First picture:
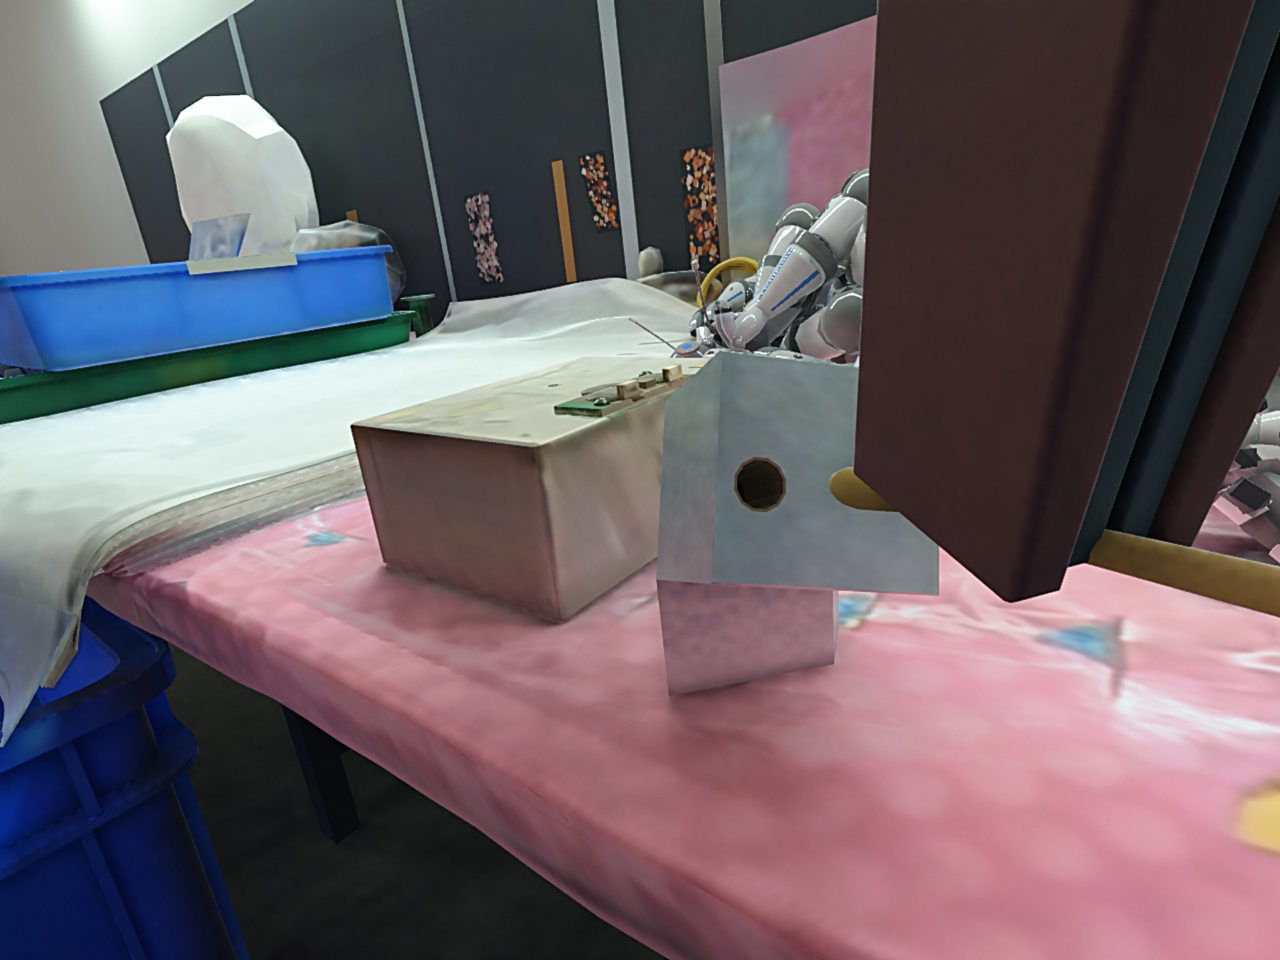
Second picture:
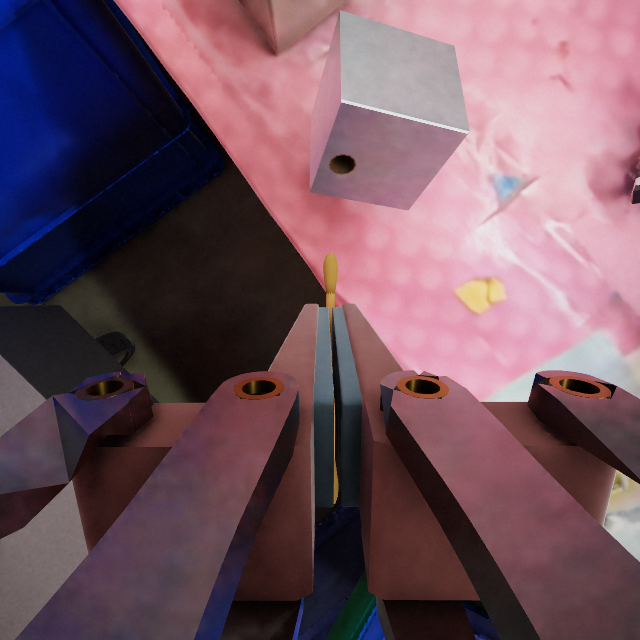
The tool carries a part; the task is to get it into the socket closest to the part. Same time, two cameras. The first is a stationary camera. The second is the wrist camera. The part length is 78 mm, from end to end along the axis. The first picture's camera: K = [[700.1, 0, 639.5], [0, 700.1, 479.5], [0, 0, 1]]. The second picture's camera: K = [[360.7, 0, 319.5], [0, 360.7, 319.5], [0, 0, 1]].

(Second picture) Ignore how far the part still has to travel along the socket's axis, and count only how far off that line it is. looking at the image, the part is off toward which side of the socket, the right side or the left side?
the left side

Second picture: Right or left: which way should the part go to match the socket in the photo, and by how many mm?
Right, 4.2 mm

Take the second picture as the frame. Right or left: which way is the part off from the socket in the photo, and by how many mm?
Left, 4.2 mm

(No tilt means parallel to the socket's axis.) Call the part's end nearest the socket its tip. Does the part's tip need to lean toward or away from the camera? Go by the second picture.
It needs to lean away from the camera.

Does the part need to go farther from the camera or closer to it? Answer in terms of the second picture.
Closer to the camera, by 2.7 mm.

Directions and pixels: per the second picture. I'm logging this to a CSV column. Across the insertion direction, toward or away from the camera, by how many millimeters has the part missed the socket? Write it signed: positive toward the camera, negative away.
-2.7
